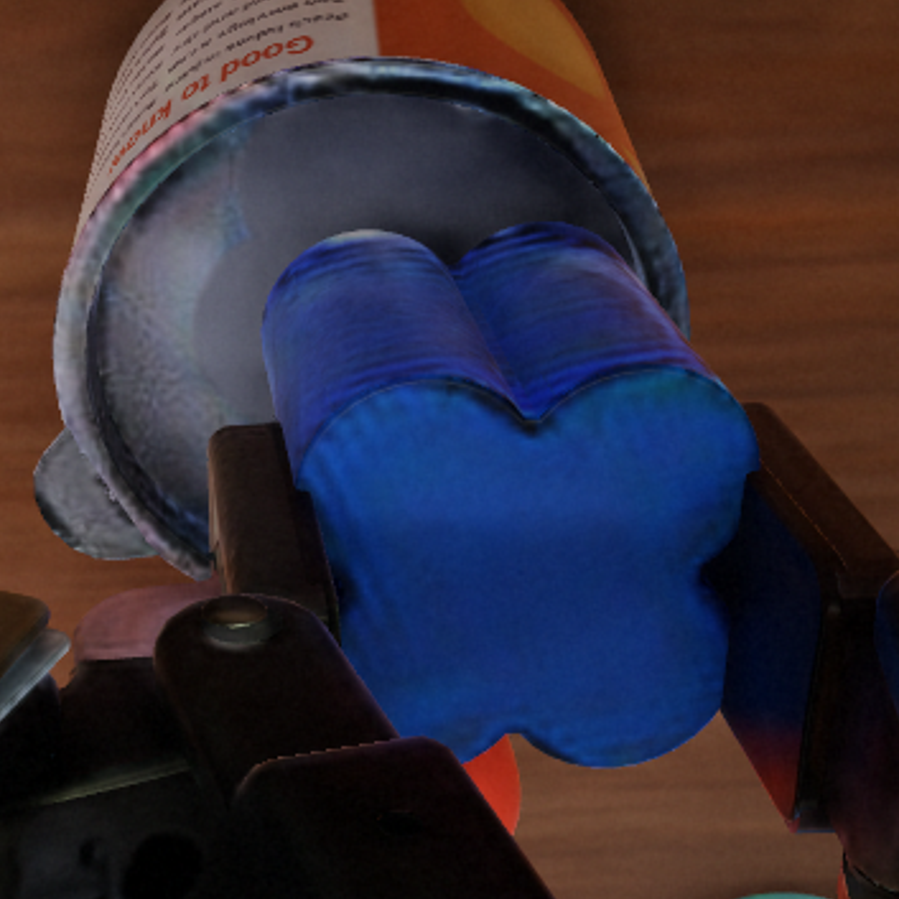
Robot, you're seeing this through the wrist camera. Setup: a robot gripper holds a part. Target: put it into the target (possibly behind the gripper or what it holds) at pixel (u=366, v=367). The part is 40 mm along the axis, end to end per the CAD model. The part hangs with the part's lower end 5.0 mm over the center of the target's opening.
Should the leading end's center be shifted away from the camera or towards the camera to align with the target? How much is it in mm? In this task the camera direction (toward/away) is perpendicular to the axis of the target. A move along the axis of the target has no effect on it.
Towards, 2.4 mm
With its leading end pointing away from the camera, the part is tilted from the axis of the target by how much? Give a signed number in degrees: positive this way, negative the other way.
6
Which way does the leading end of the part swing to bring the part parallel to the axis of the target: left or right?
Right
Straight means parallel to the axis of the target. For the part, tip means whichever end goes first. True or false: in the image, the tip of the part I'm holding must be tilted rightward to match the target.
True
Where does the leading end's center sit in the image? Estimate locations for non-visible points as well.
(444, 402)
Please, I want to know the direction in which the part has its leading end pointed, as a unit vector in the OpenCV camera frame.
[0.01, -0.44, 0.90]
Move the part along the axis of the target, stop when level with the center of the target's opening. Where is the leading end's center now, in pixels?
(441, 379)
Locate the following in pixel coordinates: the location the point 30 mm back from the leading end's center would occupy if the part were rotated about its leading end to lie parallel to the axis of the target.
(468, 567)
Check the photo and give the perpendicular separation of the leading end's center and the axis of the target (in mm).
7.8 mm
